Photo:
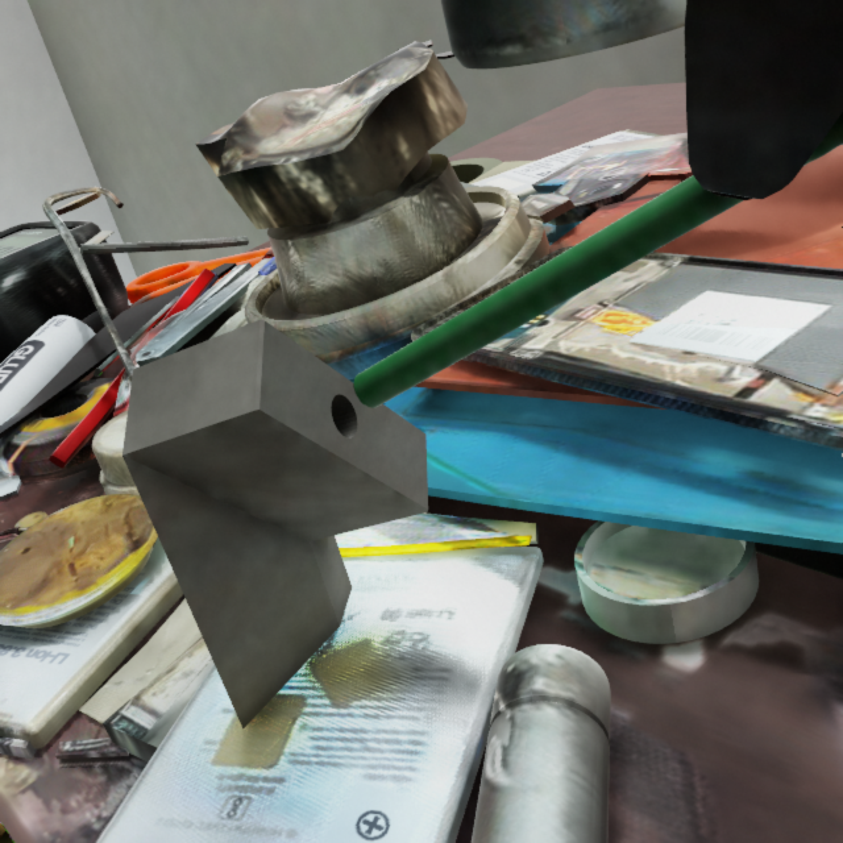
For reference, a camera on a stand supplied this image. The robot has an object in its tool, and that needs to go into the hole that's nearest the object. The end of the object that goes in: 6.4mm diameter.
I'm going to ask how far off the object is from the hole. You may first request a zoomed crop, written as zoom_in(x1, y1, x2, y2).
zoom_in(220, 190, 540, 510)
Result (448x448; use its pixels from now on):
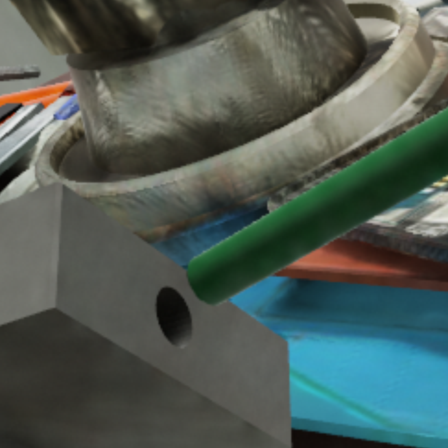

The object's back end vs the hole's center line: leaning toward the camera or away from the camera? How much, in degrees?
Toward, 3 deg

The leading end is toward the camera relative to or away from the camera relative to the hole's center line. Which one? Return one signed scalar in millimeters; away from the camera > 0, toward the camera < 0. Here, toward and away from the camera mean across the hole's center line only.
-6.9

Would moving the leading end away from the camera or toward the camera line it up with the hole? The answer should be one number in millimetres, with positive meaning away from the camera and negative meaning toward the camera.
6.9

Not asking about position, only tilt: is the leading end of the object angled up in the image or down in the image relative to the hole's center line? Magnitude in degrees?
Down, 10 deg

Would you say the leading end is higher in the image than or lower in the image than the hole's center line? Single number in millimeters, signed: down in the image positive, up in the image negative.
-2.9
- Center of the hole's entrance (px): (174, 317)
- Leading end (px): (202, 283)
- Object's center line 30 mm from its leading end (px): (401, 167)
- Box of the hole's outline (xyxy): [155, 286, 192, 347]
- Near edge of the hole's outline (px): (158, 322)
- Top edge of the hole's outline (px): (164, 286)
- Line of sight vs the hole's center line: 59 deg
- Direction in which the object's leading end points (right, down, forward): [-0.76, 0.41, 0.50]
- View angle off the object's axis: 58 deg
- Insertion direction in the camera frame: [-0.85, 0.26, 0.46]
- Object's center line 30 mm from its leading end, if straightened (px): (425, 210)
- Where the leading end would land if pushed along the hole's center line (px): (139, 304)
